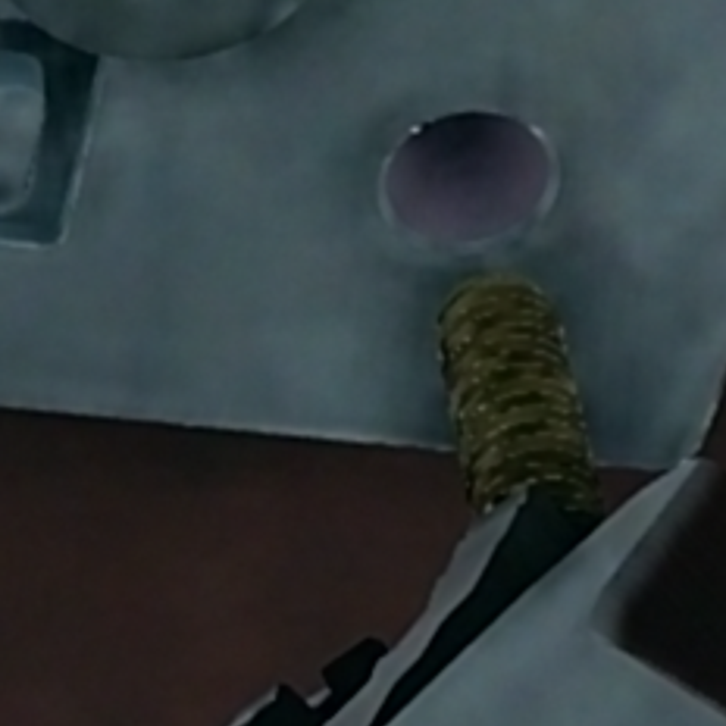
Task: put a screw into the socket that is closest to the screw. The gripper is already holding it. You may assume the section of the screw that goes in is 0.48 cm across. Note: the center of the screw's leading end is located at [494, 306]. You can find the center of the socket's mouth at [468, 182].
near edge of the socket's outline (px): [454, 117]
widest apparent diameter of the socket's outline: 166 px
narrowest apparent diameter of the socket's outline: 129 px
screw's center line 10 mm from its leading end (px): [531, 476]
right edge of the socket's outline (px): [551, 164]
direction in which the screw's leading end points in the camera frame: [-0.15, -0.63, 0.76]
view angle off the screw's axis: 40°
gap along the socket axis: 3.0 mm
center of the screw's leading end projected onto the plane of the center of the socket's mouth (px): [483, 258]
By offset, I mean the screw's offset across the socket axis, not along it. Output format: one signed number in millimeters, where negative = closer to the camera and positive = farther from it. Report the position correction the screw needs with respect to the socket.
-4.0
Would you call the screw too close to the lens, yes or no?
No
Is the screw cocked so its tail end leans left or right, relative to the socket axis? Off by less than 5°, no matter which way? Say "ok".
ok
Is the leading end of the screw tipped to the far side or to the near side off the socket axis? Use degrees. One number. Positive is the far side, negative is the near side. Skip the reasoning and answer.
+1
